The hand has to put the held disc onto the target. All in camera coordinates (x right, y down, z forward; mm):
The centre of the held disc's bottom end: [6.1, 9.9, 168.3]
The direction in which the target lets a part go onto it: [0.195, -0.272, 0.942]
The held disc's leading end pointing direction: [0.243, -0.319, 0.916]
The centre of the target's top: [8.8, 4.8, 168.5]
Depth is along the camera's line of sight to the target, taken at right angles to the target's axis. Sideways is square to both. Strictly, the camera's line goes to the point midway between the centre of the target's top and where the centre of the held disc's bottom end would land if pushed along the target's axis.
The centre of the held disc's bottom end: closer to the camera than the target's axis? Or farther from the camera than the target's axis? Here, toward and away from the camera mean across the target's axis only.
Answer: farther
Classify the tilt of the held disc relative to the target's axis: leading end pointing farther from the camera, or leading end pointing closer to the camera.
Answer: closer
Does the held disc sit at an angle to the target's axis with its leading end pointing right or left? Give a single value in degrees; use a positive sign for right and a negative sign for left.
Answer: 1
